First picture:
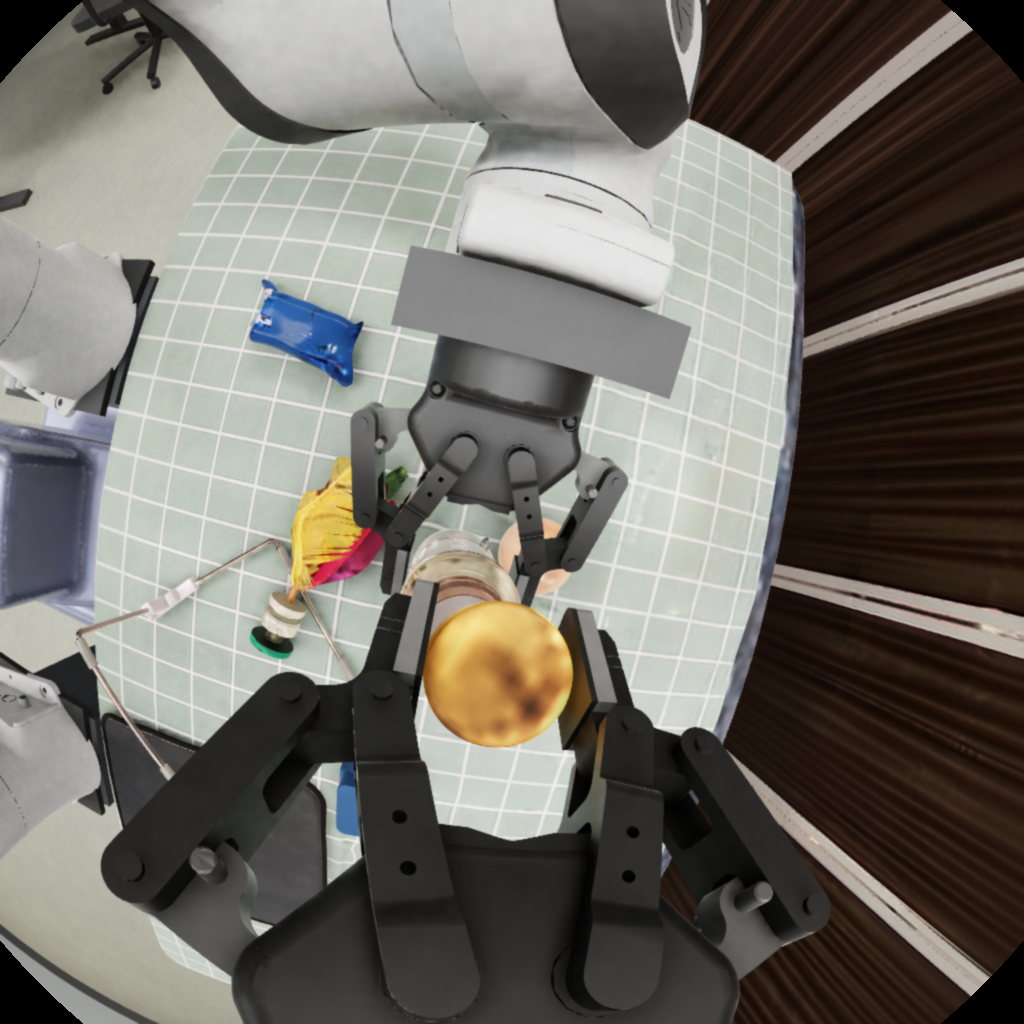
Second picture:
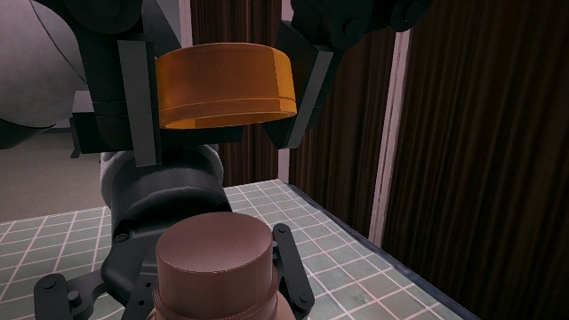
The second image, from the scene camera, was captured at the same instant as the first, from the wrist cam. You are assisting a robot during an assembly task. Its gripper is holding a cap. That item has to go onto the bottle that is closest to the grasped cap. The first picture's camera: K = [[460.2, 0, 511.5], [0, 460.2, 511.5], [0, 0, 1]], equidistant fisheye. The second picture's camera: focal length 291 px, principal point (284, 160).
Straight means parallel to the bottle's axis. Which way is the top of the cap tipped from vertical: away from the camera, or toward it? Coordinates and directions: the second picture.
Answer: away
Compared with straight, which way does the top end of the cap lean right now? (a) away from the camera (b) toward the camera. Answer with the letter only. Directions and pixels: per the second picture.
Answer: a
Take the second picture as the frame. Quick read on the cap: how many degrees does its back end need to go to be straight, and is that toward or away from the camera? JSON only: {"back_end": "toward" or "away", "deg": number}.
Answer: {"back_end": "toward", "deg": 14.2}
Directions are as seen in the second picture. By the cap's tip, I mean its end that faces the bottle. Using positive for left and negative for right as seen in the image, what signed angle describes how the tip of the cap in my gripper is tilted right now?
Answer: -4.8°
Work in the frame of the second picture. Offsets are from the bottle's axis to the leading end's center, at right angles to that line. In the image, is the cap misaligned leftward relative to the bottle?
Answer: No
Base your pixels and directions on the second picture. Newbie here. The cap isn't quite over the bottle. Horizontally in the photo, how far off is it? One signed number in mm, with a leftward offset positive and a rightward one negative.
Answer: -5.0 mm
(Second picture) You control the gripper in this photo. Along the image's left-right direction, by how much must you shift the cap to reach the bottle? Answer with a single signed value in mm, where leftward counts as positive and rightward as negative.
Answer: +5.0 mm
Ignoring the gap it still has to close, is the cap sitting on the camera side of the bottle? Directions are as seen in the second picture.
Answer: No
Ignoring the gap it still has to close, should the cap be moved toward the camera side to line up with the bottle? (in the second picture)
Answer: Yes
